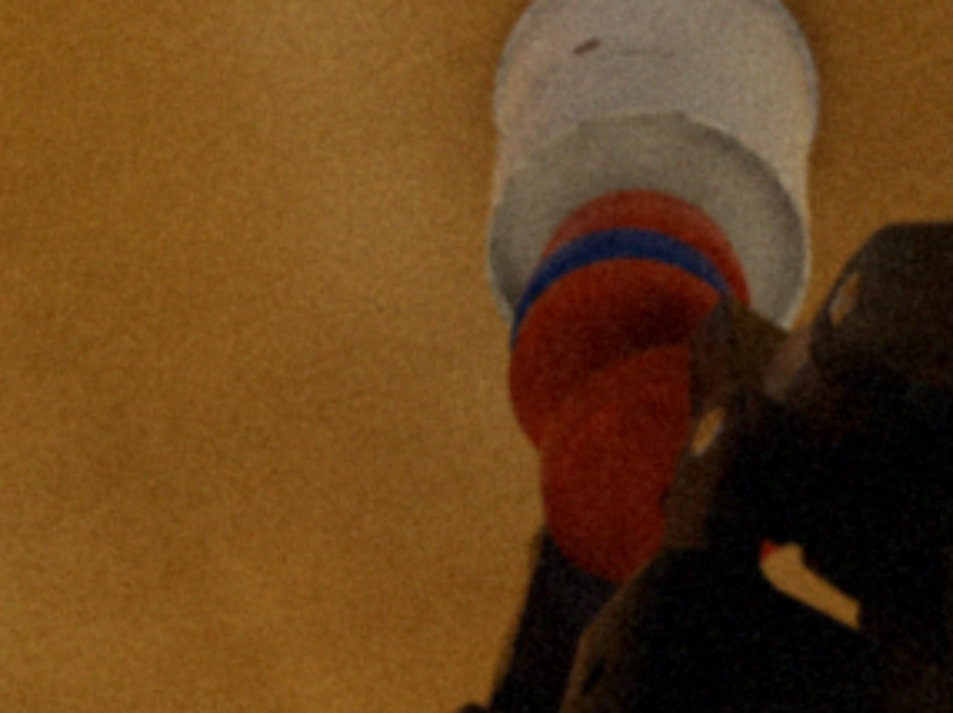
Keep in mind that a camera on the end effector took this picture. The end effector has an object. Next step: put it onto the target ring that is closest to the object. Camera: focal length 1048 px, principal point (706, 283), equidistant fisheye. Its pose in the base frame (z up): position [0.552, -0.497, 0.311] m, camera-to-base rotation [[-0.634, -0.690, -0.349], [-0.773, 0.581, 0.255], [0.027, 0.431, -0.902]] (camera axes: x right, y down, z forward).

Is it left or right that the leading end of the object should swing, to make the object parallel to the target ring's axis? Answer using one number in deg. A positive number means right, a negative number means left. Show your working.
Leading end at (672, 454)
10 mm back along its center line: (687, 500)
If it were straight, that would be at (672, 497)
The difference has a component of 15.5 px right
At about 7.67 px/mm, that's 15.5 / 7.67 = 2.0 mm
Its tail end leans asin(2.0 / 10) = 12° that way, so its leading end points left
So: +12
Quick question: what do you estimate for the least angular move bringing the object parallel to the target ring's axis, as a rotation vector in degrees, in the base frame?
[-7, 10, 0]
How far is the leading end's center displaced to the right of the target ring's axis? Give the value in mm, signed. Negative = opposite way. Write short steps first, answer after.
Leading end at (672, 454), target ring at (629, 394)
Gap along the axis ≈ 15.4 mm
Pushed straight on, it lands at (672, 395)
Its miss has a component of 42.4 px right
Scale that way ≈ 6.64 px/mm
Offset = 42.4 / 6.64 = 6.4 mm
So: +6.4
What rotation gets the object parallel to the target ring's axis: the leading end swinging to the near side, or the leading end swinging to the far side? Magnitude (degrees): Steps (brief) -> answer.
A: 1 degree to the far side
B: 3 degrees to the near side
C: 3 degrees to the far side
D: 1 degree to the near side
Leading end at (672, 454)
10 mm back along its center line: (687, 500)
If it were straight, that would be at (672, 497)
The difference has a component of 3.2 px to the far side
At about 6.07 px/mm, that's 3.2 / 6.07 = 0.5 mm
Its tail end leans asin(0.5 / 10) = 3° that way, so its leading end points to the near side
So: C
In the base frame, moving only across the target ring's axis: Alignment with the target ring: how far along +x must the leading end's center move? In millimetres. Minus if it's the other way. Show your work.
Move right ≈ -6.4 mm, along [-0.68, -0.74, 0.00]
Move to the far side ≈ 0.1 mm, along [-0.74, 0.68, 0.00]
x: -6.4 × -0.68 + 0.1 × -0.74 = 4.3 mm
So: +4.3
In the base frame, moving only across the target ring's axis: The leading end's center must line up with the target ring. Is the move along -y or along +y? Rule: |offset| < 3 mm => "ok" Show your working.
Move right ≈ -6.4 mm, along [-0.68, -0.74, 0.00]
Move to the far side ≈ 0.1 mm, along [-0.74, 0.68, 0.00]
y: -6.4 × -0.74 + 0.1 × 0.68 = 4.8 mm
So: +y
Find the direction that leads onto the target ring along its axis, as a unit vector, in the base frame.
[0.00, 0.00, -1.00]
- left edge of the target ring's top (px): (507, 389)
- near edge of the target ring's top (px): (632, 283)
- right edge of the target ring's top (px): (753, 399)
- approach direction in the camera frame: [-0.03, -0.43, 0.90]
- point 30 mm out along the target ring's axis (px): (621, 518)
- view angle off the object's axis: 40 degrees
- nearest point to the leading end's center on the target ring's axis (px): (625, 453)
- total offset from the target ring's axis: 6.4 mm
